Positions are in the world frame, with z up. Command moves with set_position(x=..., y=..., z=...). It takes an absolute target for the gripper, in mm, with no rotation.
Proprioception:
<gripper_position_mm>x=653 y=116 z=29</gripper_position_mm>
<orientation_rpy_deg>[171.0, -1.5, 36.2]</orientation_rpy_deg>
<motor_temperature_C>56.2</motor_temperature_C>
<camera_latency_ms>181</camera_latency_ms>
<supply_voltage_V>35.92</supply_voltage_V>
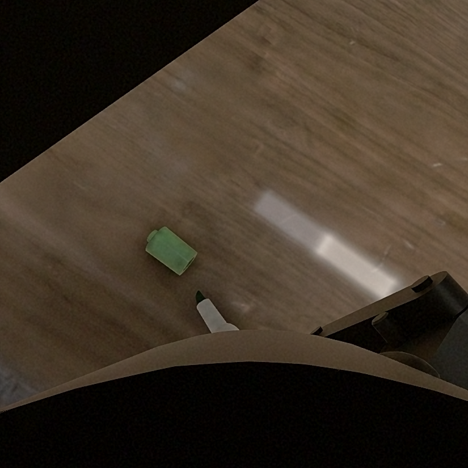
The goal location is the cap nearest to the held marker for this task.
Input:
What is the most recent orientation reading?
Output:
[171.0, -1.5, 36.2]

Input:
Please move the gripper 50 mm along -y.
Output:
set_position(x=653, y=66, z=29)
